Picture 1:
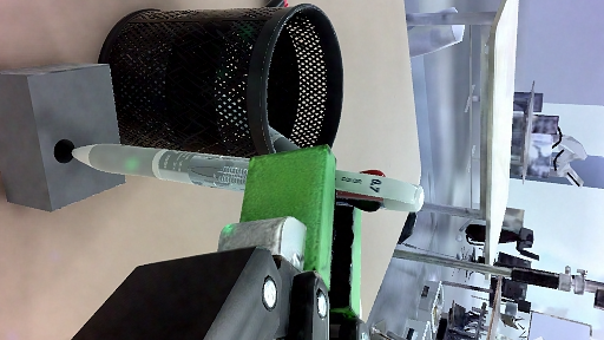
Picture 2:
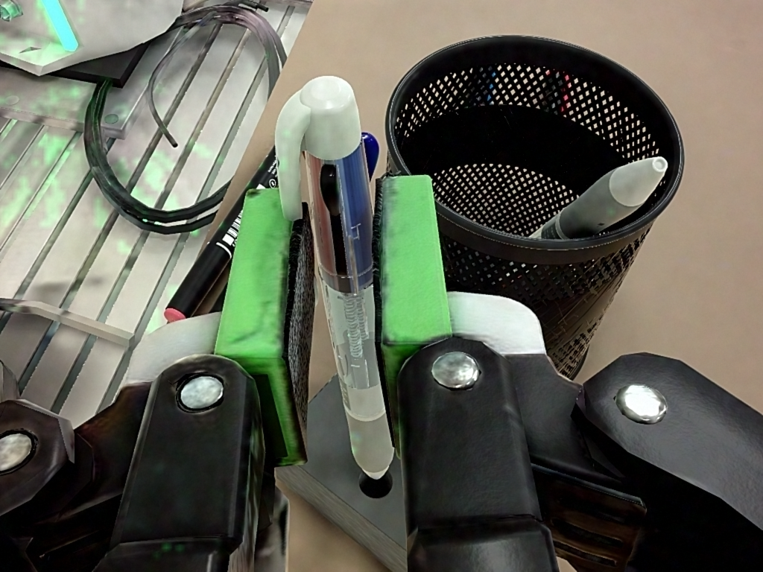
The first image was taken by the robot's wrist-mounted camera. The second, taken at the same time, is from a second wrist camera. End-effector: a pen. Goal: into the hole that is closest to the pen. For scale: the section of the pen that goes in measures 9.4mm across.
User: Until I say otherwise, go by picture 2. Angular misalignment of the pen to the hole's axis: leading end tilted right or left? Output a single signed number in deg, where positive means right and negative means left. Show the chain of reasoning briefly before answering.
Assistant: Leading end at (376, 473)
50 mm back along its center line: (367, 401)
If it were straight, that would be at (384, 394)
The difference has a component of 16.8 px left
At about 4.37 px/mm, that's 16.8 / 4.37 = 3.8 mm
Its rear end leans asin(3.8 / 50) = 4° that way, so its leading end points right
Answer: +4
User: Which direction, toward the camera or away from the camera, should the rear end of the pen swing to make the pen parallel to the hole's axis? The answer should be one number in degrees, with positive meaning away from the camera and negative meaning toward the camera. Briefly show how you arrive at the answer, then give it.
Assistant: If it were straight, the pen would be seen about 21° from end-on
It's seen about 19° from end-on
Its rear end leans 21 - 19 = 2° toward the camera, so its leading end points away from the camera
Answer: +2
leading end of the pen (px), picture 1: (75, 153)
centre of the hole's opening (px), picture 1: (64, 151)
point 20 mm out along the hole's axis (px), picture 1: (99, 156)
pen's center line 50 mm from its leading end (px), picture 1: (162, 164)
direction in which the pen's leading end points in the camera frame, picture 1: [-0.84, -0.10, 0.53]
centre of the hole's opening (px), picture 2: (375, 481)
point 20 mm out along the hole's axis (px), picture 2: (378, 455)
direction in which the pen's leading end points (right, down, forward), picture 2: [0.04, 0.54, 0.84]
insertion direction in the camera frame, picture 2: [-0.04, 0.57, 0.82]
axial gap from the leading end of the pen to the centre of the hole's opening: 6.5 mm
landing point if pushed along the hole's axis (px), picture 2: (375, 482)
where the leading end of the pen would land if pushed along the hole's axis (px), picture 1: (64, 151)
